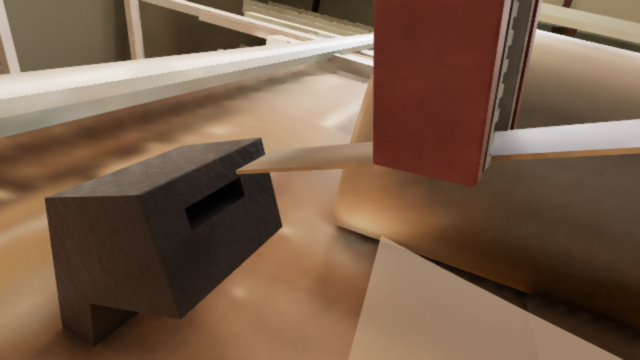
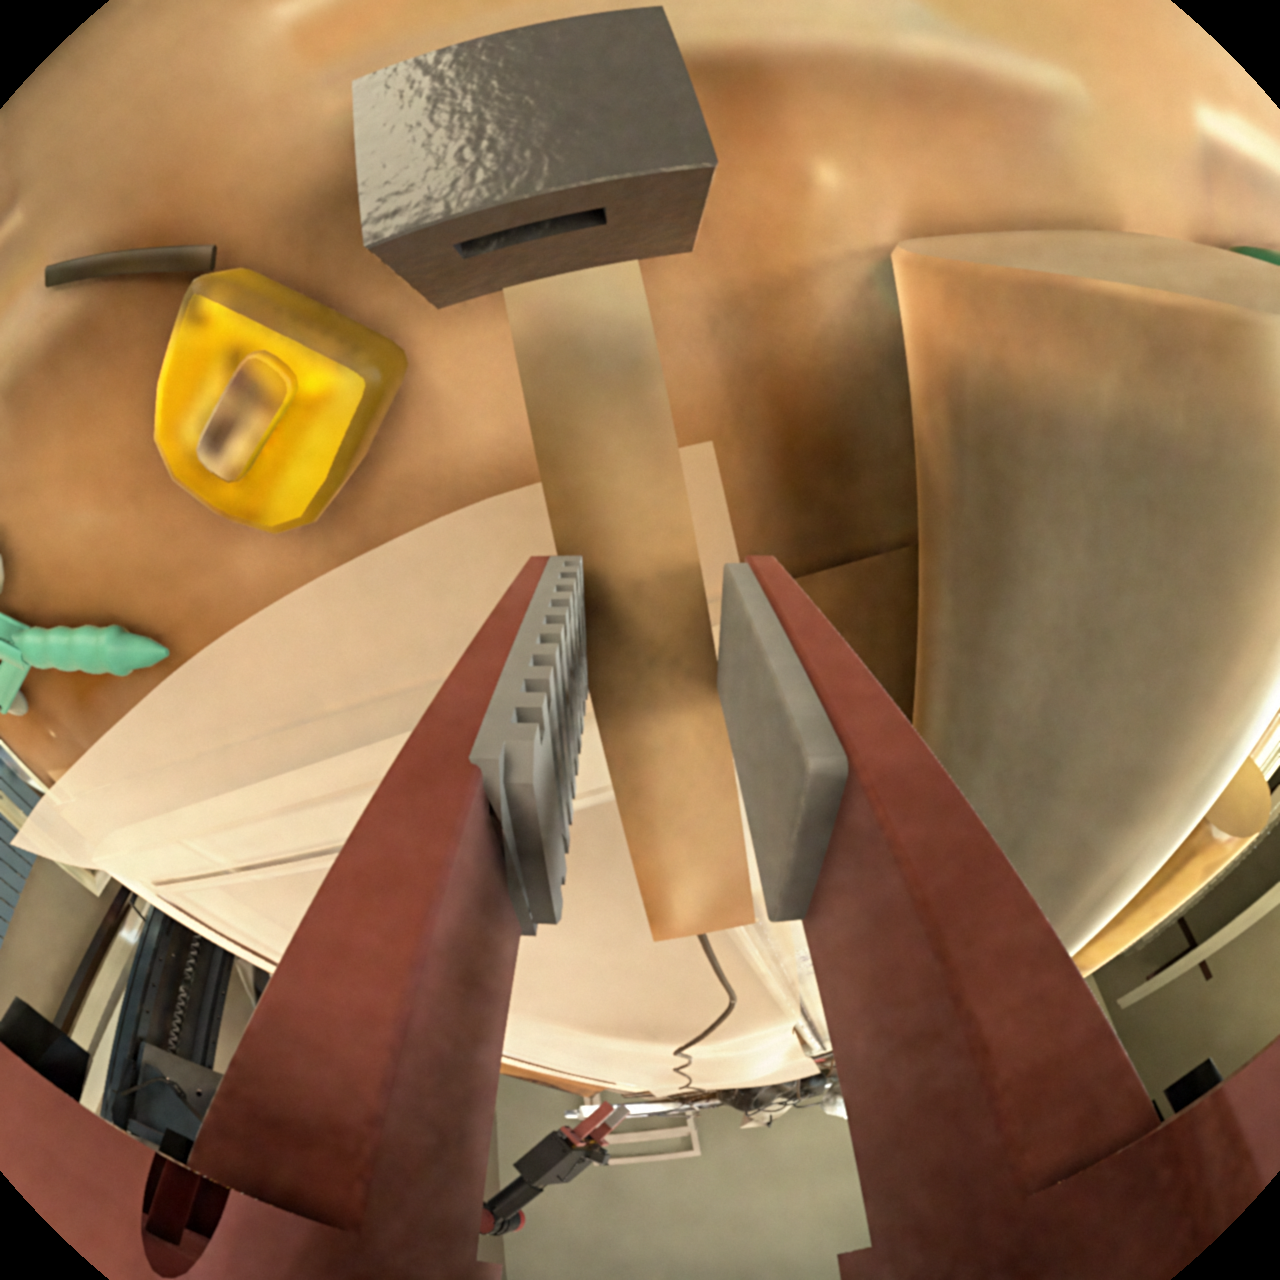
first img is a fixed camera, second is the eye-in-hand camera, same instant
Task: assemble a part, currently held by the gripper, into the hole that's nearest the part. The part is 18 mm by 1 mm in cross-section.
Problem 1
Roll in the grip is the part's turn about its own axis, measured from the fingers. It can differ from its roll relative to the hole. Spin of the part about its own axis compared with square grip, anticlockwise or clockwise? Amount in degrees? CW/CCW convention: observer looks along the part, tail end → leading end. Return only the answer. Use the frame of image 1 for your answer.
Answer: clockwise, 1°

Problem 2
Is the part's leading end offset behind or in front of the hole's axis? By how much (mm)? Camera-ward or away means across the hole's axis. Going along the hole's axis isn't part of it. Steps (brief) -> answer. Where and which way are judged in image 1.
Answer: Image 1: leading end at (256, 161), hole at (217, 201)
Image 2: leading end at (570, 273), hole at (531, 232)
Let g be the gap along the axis, d the offset away from image 1's camera, and s the offset downward in image 1
s ≈ -10.5 mm
In image 1 it looks 9.9 mm out along the axis: 0.74 g + 0.67 d + 0.04 s = 9.9
In image 2 it looks 3.9 mm across the axis (right is positive): 0.97 d - 0.25 s = 3.9
Solving: g = 12.8 mm, d = 1.3 mm
Final answer: behind, 1.3 mm

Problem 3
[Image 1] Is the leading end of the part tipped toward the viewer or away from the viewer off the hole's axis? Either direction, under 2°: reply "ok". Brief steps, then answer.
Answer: Leading end at (256, 161)
50 mm back along its center line: (455, 147)
If it were straight, that would be at (456, 147)
The difference has a component of 0.2 px toward the viewer
At about 0.69 px/mm, that's 0.2 / 0.69 = 0.3 mm
Its tail end leans asin(0.3 / 50) = 0° that way
Final answer: ok

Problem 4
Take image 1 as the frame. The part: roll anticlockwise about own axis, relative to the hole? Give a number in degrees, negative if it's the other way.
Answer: 0

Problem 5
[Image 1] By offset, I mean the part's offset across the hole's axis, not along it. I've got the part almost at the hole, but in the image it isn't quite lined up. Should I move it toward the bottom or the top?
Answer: bottom

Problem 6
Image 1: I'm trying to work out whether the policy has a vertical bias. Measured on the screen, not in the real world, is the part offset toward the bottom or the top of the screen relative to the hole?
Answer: Top
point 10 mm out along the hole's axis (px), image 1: (246, 201)
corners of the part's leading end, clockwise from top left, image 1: (235, 170), (274, 149), (274, 153), (236, 174)
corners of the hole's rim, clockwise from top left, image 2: (452, 244), (605, 206), (607, 224), (463, 259)
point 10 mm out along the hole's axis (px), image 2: (542, 287)
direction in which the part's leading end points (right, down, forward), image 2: [-0.20, -0.95, -0.25]
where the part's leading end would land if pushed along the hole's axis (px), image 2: (553, 196)
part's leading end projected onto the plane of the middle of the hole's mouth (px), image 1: (219, 163)

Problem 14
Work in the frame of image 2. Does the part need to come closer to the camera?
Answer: No.

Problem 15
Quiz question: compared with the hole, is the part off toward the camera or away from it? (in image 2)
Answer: Toward it
